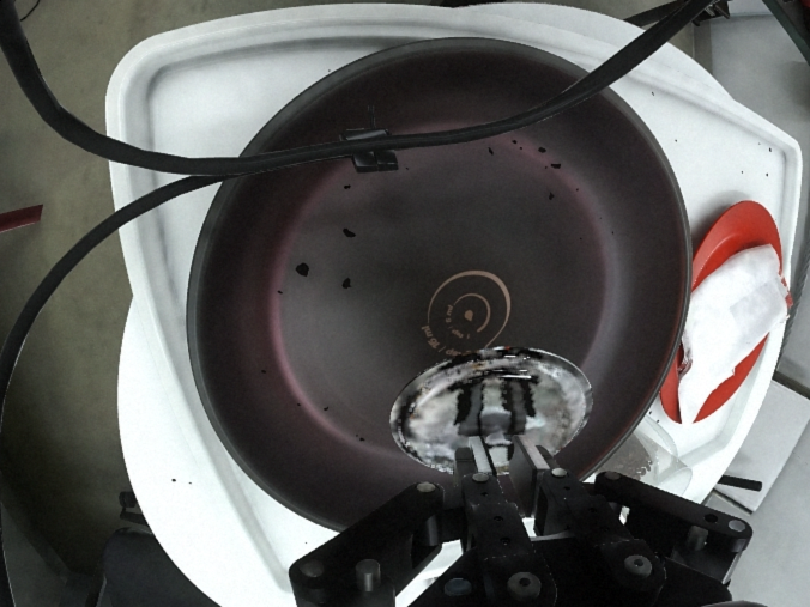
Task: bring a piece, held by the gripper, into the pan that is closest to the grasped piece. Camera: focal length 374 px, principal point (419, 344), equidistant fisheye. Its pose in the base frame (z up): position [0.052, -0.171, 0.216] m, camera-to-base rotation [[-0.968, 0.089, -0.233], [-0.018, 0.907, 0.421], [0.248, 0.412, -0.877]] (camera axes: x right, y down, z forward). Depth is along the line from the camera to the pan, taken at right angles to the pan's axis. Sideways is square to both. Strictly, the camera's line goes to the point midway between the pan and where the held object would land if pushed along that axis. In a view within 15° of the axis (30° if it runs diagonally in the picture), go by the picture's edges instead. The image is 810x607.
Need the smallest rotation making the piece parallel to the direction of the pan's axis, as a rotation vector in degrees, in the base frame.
[17, -14, 0]
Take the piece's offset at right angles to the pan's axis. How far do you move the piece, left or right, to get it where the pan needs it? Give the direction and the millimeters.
25.6 mm right
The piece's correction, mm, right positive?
25.6 mm
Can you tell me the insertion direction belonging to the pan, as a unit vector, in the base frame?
[0.00, 0.00, -1.00]
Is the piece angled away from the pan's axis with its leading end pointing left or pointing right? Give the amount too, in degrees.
right, 22°
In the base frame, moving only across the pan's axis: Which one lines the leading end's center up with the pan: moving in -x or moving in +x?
-x
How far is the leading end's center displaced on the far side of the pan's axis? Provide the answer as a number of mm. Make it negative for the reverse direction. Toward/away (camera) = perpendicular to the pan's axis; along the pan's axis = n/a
5.8
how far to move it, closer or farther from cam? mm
closer, 5.8 mm
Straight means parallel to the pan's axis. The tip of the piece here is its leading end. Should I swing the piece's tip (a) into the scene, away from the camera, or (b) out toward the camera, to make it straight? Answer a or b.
a
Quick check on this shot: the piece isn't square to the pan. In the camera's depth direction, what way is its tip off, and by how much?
Toward the camera, 4°
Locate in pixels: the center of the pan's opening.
(503, 354)
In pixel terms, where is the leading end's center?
(493, 422)
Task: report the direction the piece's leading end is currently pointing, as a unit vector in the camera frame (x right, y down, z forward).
[0.01, -0.66, 0.75]
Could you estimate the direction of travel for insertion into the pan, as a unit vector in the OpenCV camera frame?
[-0.25, -0.41, 0.88]
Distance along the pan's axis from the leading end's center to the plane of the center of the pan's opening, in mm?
27.9 mm
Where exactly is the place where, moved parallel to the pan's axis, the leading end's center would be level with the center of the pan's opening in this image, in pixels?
(471, 392)
